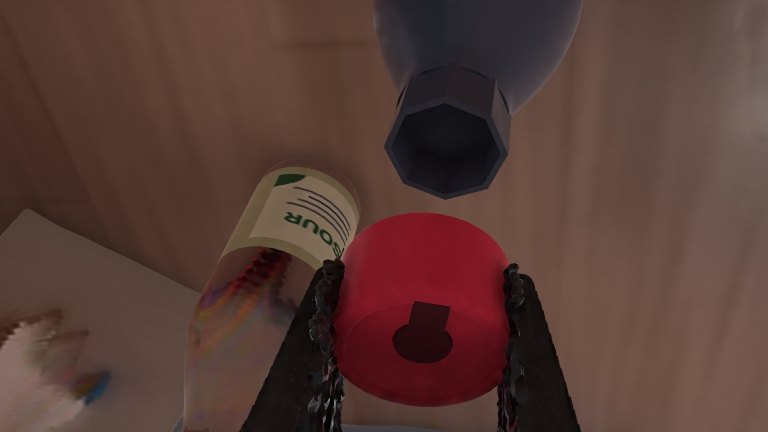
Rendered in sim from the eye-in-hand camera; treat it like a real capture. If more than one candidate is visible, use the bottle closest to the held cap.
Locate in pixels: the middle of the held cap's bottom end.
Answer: [425, 275]

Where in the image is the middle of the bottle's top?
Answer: [445, 151]

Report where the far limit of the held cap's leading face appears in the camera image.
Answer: [414, 329]

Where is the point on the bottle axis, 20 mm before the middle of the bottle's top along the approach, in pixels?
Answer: [432, 209]

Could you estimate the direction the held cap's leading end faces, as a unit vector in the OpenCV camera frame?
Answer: [0.10, -0.66, 0.75]

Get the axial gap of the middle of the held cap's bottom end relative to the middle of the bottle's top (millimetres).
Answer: 30.7 mm

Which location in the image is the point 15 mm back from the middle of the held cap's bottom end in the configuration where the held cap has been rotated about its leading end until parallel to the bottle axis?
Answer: [413, 335]

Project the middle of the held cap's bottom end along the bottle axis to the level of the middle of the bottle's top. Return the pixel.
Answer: [444, 178]

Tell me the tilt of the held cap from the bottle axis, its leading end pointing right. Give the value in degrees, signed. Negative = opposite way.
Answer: -5

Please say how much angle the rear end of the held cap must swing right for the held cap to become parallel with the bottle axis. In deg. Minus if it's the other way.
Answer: -5

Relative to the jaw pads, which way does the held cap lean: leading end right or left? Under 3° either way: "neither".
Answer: neither

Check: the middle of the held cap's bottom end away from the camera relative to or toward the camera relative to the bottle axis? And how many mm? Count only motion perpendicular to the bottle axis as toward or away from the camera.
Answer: away, 7.2 mm
